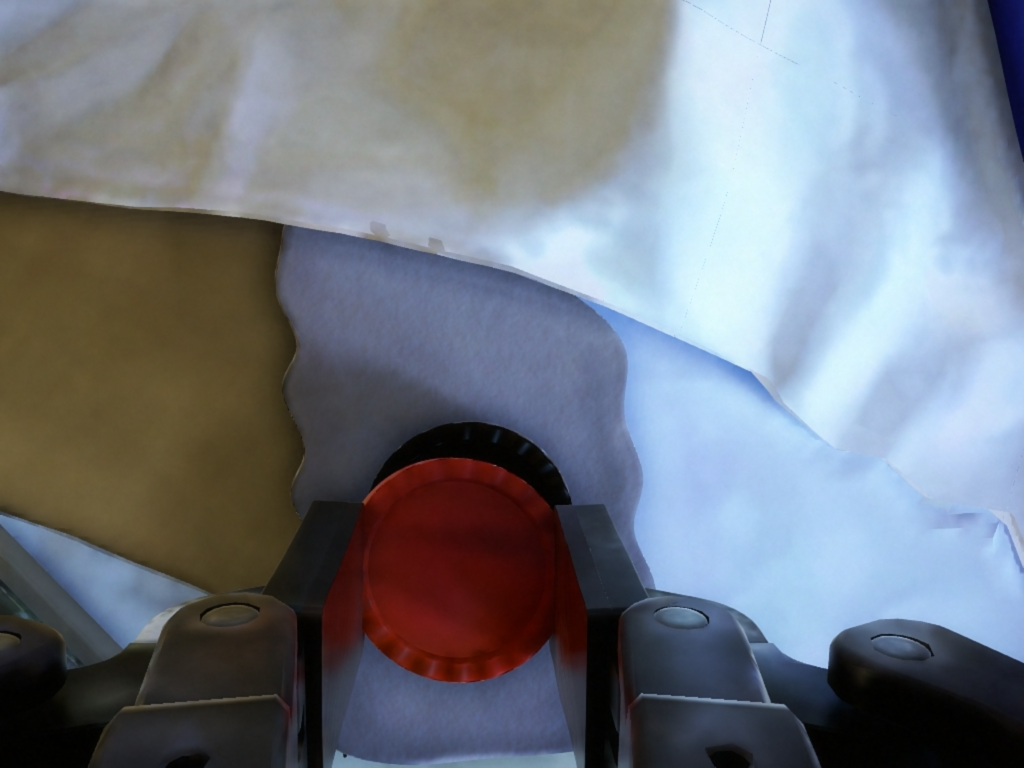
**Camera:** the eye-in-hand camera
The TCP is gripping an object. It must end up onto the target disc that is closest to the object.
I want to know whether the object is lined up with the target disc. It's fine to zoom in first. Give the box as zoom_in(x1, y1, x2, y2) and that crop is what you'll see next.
zoom_in(280, 348, 700, 768)
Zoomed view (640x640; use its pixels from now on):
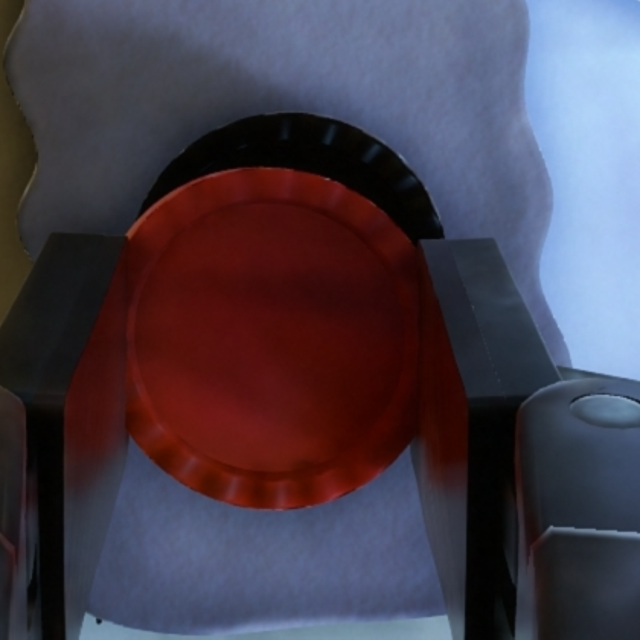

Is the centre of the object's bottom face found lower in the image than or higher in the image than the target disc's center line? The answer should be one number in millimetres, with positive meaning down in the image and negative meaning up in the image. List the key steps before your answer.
Leading end at (264, 330), target disc at (289, 272)
Gap along the axis ≈ 3.9 mm
Pushed straight on, it lands at (264, 320)
Its miss has a component of 48.4 px down in the image
Scale that way ≈ 10.12 px/mm
Offset = 48.4 / 10.12 = 4.8 mm
Answer: 4.8

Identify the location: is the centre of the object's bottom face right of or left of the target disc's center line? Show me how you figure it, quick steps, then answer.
Leading end at (264, 330), target disc at (289, 272)
Gap along the axis ≈ 3.9 mm
Pushed straight on, it lands at (264, 320)
Its miss has a component of 24.6 px left
Scale that way ≈ 10.24 px/mm
Offset = 24.6 / 10.24 = 2.4 mm
Answer: Left

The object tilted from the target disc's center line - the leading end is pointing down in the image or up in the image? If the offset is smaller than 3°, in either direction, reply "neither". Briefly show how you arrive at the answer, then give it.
Leading end at (264, 330)
10 mm back along its center line: (263, 348)
If it were straight, that would be at (262, 357)
The difference has a component of 9.6 px up in the image
At about 11.21 px/mm, that's 9.6 / 11.21 = 0.9 mm
Its tail end leans asin(0.9 / 10) = 5° that way, so its leading end points down in the image
Answer: Down

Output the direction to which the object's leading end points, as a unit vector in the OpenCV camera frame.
[-0.05, 0.04, 1.00]
